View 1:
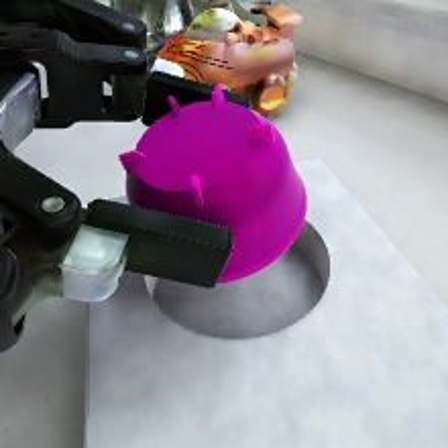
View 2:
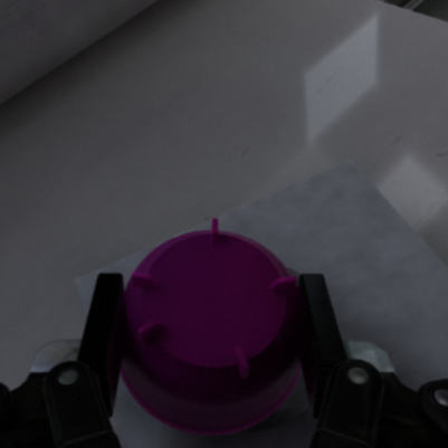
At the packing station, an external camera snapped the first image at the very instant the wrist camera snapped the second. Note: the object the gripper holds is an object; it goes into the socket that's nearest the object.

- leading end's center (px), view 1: (221, 207)
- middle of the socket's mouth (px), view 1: (237, 256)
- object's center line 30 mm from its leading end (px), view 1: (198, 145)
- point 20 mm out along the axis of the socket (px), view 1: (236, 212)
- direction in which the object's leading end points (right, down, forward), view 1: [0.19, 0.70, 0.69]
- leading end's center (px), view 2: (209, 337)
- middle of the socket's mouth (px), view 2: (244, 338)
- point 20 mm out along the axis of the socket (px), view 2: (236, 306)
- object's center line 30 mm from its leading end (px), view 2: (213, 298)
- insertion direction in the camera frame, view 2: [0.18, 0.65, 0.74]
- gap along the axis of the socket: 14 mm
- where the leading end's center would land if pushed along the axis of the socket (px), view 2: (216, 357)
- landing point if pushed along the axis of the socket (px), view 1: (223, 235)
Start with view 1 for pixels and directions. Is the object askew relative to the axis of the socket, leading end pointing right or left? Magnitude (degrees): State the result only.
right, 11°
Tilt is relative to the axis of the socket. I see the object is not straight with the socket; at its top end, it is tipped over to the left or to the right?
It is tipped to the left.
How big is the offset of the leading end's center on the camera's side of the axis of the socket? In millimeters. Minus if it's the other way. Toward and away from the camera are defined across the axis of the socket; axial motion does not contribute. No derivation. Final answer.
-11
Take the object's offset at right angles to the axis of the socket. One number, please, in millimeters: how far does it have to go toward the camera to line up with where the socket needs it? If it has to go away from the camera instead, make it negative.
+11 mm
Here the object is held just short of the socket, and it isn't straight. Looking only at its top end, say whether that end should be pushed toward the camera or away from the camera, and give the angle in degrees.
Away from the camera, 10°
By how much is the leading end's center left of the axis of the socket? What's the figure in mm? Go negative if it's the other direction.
5
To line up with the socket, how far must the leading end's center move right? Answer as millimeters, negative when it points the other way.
5
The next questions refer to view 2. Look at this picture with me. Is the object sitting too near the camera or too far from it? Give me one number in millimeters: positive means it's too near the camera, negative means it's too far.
+4 mm
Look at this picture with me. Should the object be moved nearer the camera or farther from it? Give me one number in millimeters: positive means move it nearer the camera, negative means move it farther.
-4 mm
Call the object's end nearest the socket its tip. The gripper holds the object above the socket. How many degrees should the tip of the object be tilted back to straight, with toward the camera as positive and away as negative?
+12°
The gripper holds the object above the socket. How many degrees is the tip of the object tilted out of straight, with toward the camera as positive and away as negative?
-12°
